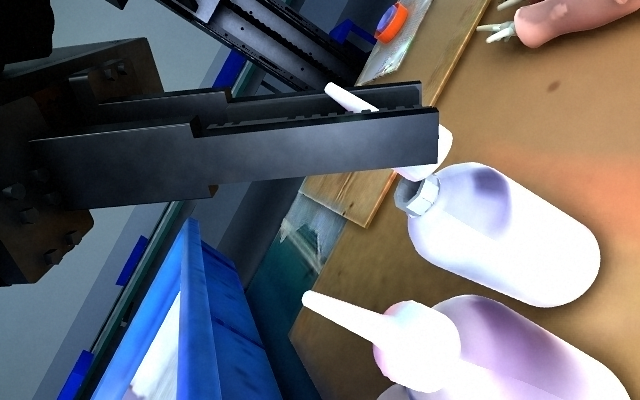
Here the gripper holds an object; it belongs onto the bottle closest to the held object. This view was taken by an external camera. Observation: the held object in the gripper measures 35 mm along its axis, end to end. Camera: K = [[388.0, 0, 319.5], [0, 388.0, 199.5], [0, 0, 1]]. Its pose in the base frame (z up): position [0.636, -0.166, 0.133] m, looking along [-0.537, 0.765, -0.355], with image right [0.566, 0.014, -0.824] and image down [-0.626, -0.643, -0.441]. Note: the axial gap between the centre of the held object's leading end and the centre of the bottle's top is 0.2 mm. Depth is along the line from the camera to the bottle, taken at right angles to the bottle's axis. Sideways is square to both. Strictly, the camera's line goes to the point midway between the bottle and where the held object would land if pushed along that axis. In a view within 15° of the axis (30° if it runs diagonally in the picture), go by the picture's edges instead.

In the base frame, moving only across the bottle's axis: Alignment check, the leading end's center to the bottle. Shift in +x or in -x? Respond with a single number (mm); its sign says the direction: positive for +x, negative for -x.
-9.7
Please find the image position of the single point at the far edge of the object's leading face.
[417, 150]
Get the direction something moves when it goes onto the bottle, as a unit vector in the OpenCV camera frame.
[0.82, 0.44, 0.36]
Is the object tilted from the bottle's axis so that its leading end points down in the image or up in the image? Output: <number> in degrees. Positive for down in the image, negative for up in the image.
1
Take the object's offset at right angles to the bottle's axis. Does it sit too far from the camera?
No.
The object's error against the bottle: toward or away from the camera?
Toward
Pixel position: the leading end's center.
[430, 156]
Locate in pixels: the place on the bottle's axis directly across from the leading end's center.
[408, 187]
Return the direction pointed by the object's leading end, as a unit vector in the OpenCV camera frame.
[0.82, 0.46, 0.35]
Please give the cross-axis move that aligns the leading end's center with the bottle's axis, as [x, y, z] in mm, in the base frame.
[-9.7, -3.2, 0.0]
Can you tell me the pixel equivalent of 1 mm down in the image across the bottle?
3.6
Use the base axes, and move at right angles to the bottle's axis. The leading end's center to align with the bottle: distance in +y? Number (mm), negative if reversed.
-3.2
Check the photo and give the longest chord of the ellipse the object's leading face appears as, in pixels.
63
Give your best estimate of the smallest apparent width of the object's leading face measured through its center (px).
31
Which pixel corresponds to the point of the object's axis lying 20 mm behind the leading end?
[374, 118]
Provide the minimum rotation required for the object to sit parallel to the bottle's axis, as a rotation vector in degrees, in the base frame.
[1, -1, 0]
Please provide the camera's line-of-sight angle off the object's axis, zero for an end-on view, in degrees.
59
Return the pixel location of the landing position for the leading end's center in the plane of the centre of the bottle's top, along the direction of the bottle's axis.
[431, 157]
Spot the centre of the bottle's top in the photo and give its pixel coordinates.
[408, 187]
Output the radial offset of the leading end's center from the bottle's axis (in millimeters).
10.2
